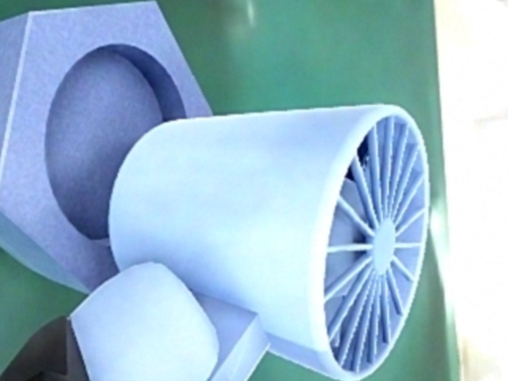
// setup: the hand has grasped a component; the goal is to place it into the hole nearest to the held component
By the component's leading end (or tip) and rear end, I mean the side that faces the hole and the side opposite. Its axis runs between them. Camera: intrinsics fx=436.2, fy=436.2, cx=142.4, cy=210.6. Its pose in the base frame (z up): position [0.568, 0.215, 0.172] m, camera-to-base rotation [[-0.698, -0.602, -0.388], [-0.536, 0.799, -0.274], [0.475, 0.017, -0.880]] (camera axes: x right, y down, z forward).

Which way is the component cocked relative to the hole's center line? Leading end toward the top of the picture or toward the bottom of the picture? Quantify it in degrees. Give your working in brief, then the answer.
Leading end at [178, 212]
50 mm back along its center line: [357, 242]
If it were straight, that would be at [363, 242]
The difference has a component of 0.7 px toward the top of the picture
At about 4.82 px/mm, that's 0.7 / 4.82 = 0.1 mm
Its rear end leans asin(0.1 / 50) = 0° that way
So: 0°
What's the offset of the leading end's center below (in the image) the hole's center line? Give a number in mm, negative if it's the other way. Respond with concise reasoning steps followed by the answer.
Leading end at [178, 212], hole at [128, 148]
Gap along the axis ≈ 12.4 mm
Pushed straight in, it lands at [146, 207]
Its miss has a component of 56.3 px toward the bottom of the picture
Scale that way ≈ 3.38 px/mm
Offset = 56.3 / 3.38 = 16.7 mm
So: +16.7
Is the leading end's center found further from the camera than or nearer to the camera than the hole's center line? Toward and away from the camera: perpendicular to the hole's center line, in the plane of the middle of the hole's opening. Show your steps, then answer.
Leading end at [178, 212], hole at [128, 148]
Gap along the axis ≈ 12.4 mm
Pushed straight in, it lands at [146, 207]
Its miss has a component of 23.7 px further from the camera
Scale that way ≈ 2.33 px/mm
Offset = 23.7 / 2.33 = 10.2 mm
So: Further
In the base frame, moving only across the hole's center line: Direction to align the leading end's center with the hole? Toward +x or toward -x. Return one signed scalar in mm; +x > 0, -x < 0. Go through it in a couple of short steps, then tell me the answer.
Move toward the bottom of the picture ≈ -16.7 mm, along [-0.55, 0.83, -0.10]
Move further from the camera ≈ -10.2 mm, along [-0.77, -0.55, -0.32]
x: -16.7 × -0.55 + -10.2 × -0.77 = 17.0 mm
So: +17.0
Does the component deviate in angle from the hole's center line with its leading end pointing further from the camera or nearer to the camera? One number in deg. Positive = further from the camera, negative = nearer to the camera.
+5
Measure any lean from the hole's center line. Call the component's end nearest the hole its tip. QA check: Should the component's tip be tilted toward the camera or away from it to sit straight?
The tip should be tilted 5° toward the camera.
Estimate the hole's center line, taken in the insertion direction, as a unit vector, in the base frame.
[0.32, 0.10, -0.94]
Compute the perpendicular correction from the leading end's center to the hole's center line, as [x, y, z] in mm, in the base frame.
[17.1, -8.2, 4.9]
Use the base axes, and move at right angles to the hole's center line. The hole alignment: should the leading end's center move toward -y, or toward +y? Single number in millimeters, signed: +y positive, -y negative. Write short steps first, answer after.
Move toward the bottom of the picture ≈ -16.7 mm, along [-0.55, 0.83, -0.10]
Move further from the camera ≈ -10.2 mm, along [-0.77, -0.55, -0.32]
y: -16.7 × 0.83 + -10.2 × -0.55 = -8.3 mm
So: -8.3
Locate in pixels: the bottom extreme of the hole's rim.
[118, 246]
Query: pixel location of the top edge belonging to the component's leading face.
[187, 121]
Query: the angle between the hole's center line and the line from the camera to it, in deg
45
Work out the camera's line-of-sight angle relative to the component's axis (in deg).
47
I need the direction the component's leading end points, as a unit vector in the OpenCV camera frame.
[-0.67, -0.12, 0.73]
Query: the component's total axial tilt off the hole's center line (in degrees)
5
